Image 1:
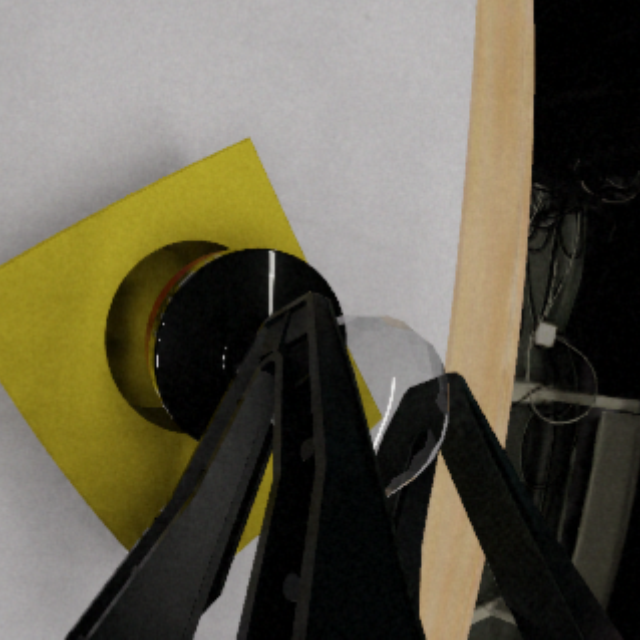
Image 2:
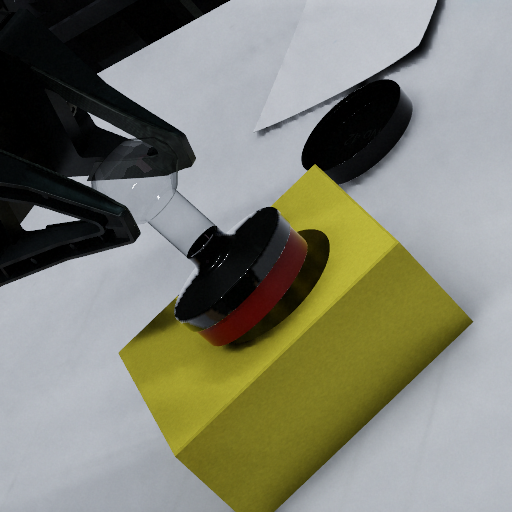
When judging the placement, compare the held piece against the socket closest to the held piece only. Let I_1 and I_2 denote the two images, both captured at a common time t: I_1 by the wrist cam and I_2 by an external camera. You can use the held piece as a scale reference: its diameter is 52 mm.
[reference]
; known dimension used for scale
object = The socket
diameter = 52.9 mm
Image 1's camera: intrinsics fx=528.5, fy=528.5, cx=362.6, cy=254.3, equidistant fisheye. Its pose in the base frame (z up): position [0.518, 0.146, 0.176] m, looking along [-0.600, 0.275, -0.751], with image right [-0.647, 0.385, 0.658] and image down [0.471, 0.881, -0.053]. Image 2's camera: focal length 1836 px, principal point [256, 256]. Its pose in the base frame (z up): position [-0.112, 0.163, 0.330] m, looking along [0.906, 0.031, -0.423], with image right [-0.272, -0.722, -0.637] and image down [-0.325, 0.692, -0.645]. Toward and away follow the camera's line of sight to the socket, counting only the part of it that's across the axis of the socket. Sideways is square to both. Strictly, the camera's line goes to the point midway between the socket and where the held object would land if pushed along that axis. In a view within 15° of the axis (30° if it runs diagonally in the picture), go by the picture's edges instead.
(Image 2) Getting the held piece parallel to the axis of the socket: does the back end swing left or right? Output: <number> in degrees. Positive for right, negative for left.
+3
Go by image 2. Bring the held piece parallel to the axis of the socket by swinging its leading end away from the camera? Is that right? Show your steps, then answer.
If it were straight, the held piece would be seen about 64° from end-on
It's seen about 72° from end-on
Its back end leans 72 - 64 = 8° away from the camera, so its leading end points towards the camera
Answer: Yes
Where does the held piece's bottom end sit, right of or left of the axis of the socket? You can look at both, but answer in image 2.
Left
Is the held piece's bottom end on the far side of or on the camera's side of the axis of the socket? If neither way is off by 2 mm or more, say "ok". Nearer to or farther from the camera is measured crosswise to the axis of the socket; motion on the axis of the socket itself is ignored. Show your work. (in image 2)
Image 2: leading end at [257, 291], socket at [271, 285]
Image 1: leading end at [234, 341], socket at [199, 338]
Let g be the gap along the axis, d the offset away from image 2's camera, and s the offset to the right in image 2
s ≈ -5.1 mm
In image 2 it looks 1.8 mm out along the axis: 0.9 g + 0.44 d = 1.8
In image 1 it looks 9.3 mm out along the axis: 0.41 g - 0.64 d - 0.66 s = 9.3
Solving: g = 5.0 mm, d = -6.1 mm
Answer: Camera's side
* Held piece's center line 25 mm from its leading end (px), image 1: [275, 364]
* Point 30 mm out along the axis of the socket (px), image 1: [253, 349]
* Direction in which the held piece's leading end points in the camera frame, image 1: [-0.58, -0.07, 0.81]
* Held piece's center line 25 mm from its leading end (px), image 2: [206, 246]
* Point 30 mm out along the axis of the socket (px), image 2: [217, 230]
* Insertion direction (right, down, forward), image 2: [0.64, 0.65, 0.42]
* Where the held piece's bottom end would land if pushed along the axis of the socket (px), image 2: [266, 301]
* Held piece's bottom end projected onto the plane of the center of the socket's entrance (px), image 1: [225, 340]
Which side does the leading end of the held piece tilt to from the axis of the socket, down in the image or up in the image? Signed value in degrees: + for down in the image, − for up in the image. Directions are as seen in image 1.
-8
